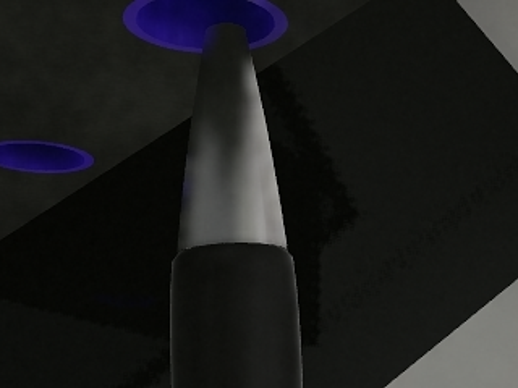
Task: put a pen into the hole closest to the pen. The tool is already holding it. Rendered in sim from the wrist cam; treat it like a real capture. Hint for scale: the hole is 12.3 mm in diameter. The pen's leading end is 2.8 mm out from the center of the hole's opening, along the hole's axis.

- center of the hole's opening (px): [205, 22]
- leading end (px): [225, 30]
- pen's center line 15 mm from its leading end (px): [231, 206]
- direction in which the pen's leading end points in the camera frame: [-0.03, -1.00, 0.08]
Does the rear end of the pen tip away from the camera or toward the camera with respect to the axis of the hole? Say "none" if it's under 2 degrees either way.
none
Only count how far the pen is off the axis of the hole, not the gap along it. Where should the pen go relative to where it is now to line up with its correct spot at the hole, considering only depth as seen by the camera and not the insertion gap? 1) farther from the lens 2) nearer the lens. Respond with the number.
1
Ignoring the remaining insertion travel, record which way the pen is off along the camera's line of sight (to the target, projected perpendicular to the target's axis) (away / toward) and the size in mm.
Toward, 5.3 mm
